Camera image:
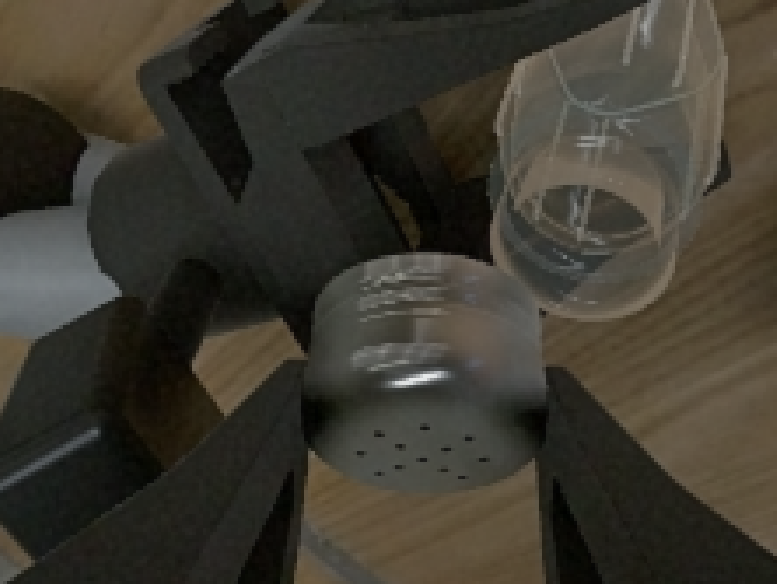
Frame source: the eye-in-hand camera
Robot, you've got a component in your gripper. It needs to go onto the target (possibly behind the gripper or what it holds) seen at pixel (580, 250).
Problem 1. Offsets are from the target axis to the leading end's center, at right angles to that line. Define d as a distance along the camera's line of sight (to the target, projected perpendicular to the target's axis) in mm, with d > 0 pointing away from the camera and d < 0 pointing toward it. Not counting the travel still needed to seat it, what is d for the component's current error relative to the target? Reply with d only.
5.3
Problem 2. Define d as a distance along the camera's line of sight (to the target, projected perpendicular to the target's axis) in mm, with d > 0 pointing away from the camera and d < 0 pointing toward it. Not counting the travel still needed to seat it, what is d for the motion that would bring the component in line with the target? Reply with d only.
-5.3
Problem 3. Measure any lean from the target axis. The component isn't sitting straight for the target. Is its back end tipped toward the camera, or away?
Away
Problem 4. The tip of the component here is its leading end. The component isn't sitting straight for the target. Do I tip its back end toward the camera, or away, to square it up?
Toward
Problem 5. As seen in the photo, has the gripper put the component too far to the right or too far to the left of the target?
It has put it too far to the left.
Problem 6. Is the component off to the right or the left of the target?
It's off to the left.
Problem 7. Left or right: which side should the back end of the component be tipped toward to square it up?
Left
